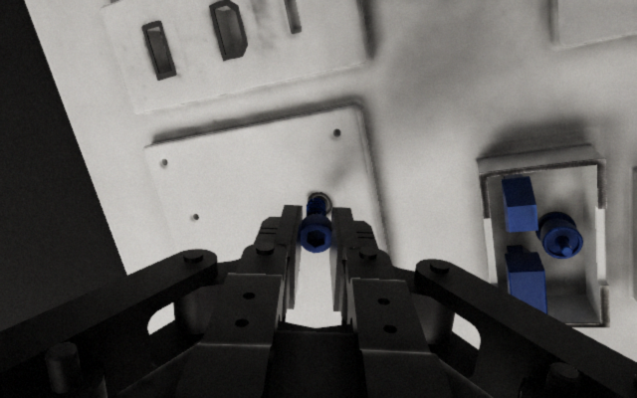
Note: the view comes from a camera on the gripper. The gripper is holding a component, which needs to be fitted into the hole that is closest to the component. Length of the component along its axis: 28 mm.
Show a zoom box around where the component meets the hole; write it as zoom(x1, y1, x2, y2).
zoom(270, 160, 370, 260)
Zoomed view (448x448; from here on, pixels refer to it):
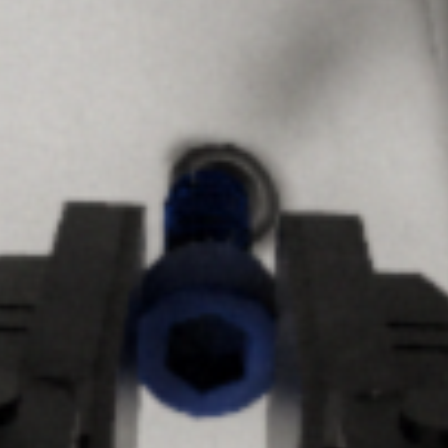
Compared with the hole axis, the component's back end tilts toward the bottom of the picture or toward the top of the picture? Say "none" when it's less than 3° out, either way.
Down
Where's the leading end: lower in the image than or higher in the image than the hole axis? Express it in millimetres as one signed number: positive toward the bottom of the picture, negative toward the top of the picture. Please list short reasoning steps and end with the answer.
Leading end at (207, 205), hole at (222, 197)
Gap along the axis ≈ 9.6 mm
Pushed straight in, it lands at (236, 171)
Its miss has a component of 27.6 px toward the top of the picture
Scale that way ≈ 9.4 px/mm
Offset = 27.6 / 9.4 = 2.9 mm
=> -2.9
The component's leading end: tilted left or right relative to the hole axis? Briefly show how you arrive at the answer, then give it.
Leading end at (207, 205)
20 mm back along its center line: (207, 305)
If it were straight, that would be at (136, 285)
The difference has a component of 68.1 px right
At about 11.1 px/mm, that's 68.1 / 11.1 = 6.1 mm
Its back end leans asin(6.1 / 20) = 18° that way, so its leading end points left
=> Left
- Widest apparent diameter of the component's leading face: 86 px
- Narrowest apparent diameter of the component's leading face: 78 px
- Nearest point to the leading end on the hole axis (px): (192, 232)
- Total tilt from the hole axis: 18°
